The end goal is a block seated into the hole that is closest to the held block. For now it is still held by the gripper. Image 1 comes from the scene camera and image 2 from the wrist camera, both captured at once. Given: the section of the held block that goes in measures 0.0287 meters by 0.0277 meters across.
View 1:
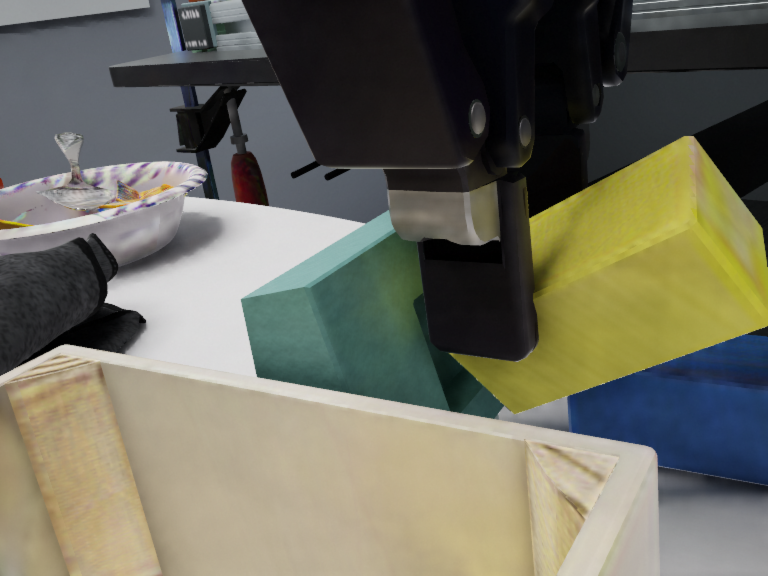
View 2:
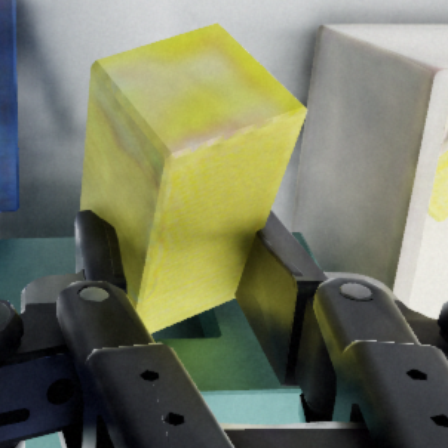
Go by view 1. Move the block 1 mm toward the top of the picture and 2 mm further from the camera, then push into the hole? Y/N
No. Swing the block's rear end 14° toward the bottom of the picture and 5° further from the camera, pivoting on its leading end. Turn it 23° clockwise, as seen from its rear end. Then make that move, and slide it straight in.
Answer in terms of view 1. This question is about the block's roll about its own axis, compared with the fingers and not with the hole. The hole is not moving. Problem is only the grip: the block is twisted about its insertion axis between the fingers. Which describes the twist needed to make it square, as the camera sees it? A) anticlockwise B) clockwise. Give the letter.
B
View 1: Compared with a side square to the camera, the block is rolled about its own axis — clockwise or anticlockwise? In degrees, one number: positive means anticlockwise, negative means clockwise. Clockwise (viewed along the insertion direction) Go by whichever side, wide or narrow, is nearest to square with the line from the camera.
35
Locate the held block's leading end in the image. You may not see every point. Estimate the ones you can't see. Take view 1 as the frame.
[483, 334]
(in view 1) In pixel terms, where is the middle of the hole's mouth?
[461, 334]
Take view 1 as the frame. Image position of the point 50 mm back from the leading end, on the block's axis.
[685, 244]
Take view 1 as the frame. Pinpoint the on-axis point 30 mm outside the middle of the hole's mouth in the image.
[582, 318]
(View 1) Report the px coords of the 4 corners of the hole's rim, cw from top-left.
[412, 301], [469, 254], [504, 361], [453, 421]
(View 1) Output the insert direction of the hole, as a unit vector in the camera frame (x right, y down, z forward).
[-0.81, 0.14, 0.57]
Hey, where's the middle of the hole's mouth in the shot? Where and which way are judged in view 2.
[145, 295]
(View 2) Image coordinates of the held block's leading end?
[155, 273]
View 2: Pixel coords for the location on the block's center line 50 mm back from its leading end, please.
[187, 121]
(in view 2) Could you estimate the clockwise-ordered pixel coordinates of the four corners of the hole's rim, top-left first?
[77, 258], [195, 255], [222, 337], [87, 341]
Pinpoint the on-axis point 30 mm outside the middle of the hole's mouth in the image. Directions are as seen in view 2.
[155, 192]
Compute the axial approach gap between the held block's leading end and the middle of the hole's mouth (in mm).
7 mm
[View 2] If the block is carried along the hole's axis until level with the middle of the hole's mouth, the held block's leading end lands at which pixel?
[153, 295]
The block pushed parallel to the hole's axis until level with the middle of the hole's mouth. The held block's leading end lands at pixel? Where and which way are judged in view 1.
[458, 337]
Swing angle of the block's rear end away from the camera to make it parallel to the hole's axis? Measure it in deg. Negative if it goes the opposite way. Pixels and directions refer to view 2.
15
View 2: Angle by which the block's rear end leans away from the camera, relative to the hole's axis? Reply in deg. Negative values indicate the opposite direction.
-15
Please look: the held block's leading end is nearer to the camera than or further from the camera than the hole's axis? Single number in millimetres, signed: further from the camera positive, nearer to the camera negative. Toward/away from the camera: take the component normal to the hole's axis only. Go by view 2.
0
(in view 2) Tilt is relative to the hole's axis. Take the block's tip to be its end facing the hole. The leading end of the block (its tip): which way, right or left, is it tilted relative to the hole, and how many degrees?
Left, 3°
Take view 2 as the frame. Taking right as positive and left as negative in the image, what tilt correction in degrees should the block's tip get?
3°
